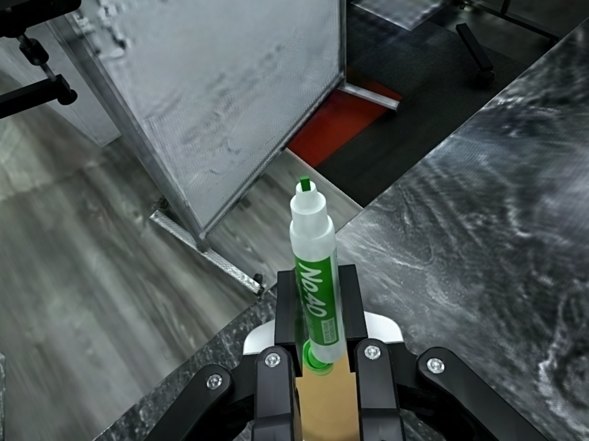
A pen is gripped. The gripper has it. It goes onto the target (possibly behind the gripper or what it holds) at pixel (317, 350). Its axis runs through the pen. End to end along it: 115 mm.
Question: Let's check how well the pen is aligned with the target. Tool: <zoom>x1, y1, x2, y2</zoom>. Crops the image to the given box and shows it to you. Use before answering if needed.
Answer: <zoom>280, 290, 380, 390</zoom>
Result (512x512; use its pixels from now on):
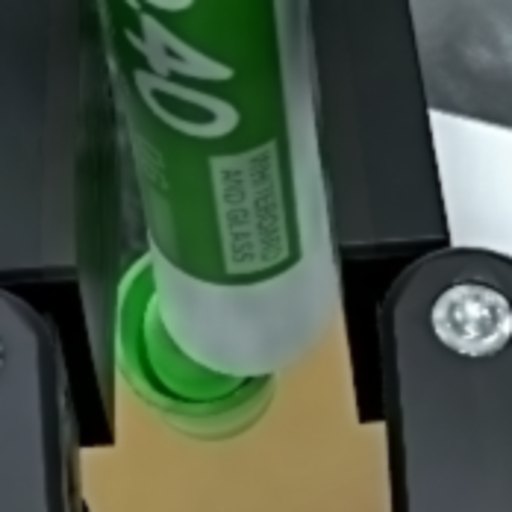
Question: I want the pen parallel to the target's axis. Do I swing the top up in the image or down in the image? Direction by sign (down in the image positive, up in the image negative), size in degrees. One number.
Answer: 13
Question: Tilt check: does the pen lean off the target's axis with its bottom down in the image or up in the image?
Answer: Down
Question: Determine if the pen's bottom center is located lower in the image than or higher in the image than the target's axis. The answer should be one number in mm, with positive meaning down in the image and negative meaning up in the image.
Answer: -0.8
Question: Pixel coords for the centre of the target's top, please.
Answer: [192, 310]
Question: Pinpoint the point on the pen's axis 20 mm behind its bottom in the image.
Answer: [233, 192]
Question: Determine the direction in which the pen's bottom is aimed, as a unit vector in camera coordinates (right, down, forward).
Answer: [0.13, 0.70, 0.70]
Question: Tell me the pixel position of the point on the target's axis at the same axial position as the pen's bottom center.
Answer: [190, 302]
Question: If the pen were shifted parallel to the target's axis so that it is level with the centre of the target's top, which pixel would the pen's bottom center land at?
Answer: [248, 301]
